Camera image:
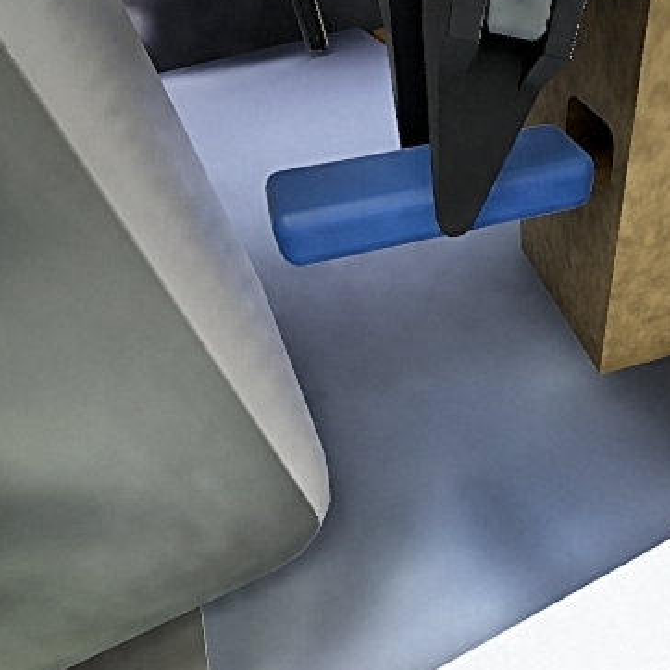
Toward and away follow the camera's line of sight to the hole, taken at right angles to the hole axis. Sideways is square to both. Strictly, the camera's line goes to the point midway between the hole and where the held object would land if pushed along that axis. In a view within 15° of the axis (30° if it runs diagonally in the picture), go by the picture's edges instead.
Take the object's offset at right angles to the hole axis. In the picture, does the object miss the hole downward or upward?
It misses downward in the picture.

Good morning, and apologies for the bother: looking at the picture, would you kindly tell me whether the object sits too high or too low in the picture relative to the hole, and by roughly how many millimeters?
Too low, by 3.2 mm

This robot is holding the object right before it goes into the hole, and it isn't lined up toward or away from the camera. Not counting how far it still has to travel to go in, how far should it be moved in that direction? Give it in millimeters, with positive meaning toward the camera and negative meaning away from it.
+3.7 mm

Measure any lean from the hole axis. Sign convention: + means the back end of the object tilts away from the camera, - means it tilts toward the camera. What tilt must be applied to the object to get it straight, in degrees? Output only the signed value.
+5.2

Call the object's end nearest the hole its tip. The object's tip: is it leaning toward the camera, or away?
away
